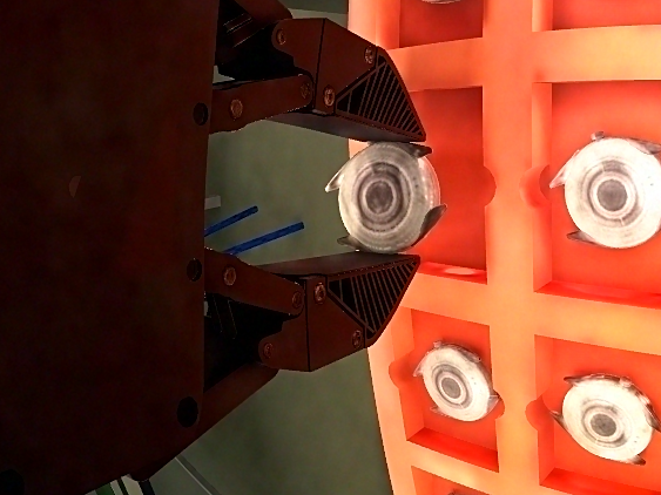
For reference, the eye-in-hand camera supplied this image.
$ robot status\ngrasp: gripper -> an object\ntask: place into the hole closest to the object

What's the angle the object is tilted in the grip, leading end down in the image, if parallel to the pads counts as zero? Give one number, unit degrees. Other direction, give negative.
0
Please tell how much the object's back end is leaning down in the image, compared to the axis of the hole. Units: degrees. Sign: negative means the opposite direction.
-8
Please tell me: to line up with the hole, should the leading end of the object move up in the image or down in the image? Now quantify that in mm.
Up, 2 mm
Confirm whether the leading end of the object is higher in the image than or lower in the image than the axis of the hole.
Lower
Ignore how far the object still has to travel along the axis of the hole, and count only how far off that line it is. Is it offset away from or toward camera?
Toward
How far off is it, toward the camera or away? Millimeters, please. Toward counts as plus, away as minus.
+6 mm
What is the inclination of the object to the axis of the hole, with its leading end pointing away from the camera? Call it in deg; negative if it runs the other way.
17
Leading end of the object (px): (392, 197)
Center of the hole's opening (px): (427, 185)
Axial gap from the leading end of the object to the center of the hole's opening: 28 mm
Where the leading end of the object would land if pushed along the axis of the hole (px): (438, 186)
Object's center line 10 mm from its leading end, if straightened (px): (374, 202)
